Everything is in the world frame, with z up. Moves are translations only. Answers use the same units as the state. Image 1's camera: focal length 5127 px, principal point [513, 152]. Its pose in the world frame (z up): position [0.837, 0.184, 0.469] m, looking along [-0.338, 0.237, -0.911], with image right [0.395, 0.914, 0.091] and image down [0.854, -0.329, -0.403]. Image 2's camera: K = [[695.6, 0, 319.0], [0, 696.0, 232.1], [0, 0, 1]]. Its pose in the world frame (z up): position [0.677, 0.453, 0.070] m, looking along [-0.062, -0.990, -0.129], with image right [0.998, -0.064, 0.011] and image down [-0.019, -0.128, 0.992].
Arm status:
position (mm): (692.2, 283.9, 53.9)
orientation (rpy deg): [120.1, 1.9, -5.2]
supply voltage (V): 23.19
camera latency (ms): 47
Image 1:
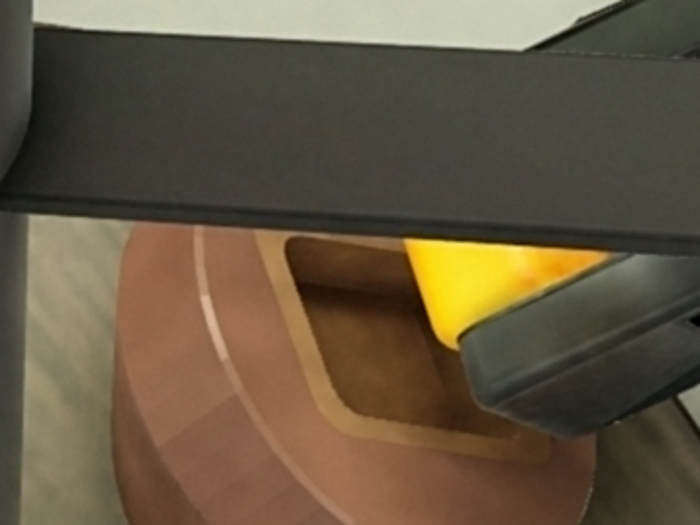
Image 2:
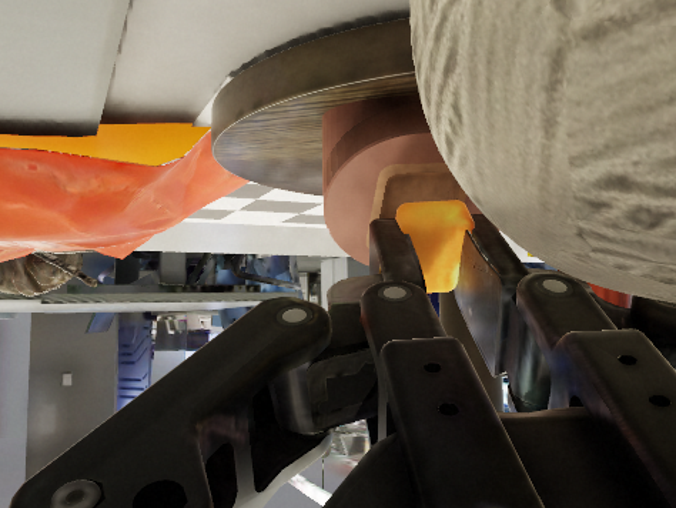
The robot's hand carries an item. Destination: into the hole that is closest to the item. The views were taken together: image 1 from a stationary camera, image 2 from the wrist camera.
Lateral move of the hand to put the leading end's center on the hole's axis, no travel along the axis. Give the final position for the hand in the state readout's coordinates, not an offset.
(691.7, 283.6, 54.2)

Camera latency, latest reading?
47 ms

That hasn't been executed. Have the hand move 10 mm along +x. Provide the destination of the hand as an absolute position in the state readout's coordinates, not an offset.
(702.2, 283.9, 53.9)
